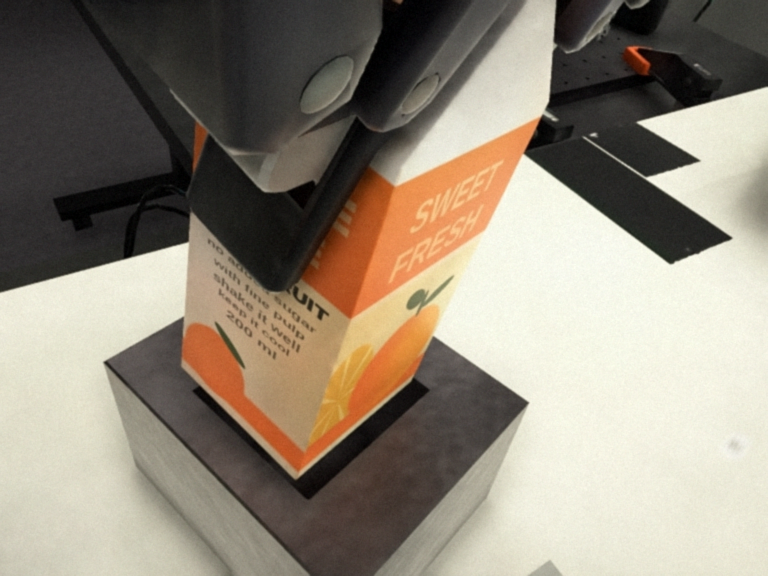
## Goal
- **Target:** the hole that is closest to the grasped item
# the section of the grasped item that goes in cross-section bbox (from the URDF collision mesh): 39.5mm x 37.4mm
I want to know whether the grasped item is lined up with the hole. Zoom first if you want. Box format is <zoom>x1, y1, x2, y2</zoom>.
<zoom>0, 50, 460, 510</zoom>
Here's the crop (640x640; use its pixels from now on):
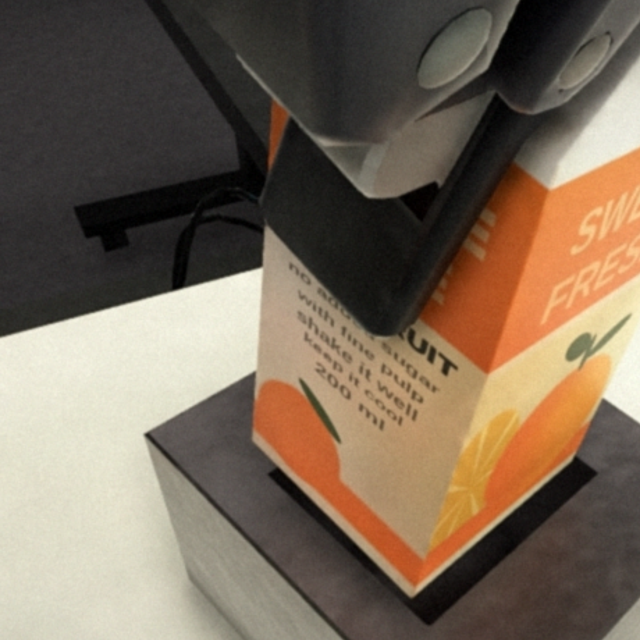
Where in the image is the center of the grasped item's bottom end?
(419, 450)
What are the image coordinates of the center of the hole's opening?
(437, 473)
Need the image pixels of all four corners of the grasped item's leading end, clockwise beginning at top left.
(251, 439), (426, 338), (572, 461), (411, 599)
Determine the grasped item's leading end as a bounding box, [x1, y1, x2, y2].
[251, 338, 572, 599]
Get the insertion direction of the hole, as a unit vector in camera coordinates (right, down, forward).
[-0.11, 0.73, 0.67]
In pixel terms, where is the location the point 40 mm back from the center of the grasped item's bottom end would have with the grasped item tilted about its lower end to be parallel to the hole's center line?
(424, 263)
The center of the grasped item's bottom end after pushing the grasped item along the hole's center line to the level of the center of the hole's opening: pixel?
(419, 471)
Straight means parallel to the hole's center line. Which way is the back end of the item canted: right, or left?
It's canted right.
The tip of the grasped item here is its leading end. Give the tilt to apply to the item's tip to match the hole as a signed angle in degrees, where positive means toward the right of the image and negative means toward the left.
+8°
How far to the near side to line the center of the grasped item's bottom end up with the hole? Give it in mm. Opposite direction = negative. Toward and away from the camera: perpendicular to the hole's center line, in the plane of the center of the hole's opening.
0.3
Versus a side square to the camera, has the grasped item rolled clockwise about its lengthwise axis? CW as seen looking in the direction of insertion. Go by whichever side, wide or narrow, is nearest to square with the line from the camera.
Yes
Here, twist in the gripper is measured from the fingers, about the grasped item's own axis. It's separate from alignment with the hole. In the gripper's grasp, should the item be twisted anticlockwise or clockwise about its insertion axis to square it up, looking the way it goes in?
Anticlockwise
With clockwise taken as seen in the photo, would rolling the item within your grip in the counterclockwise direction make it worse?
No
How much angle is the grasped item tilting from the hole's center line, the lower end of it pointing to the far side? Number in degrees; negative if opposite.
1
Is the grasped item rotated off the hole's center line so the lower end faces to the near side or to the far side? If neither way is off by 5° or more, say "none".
none
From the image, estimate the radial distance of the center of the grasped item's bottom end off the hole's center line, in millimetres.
3.1 mm
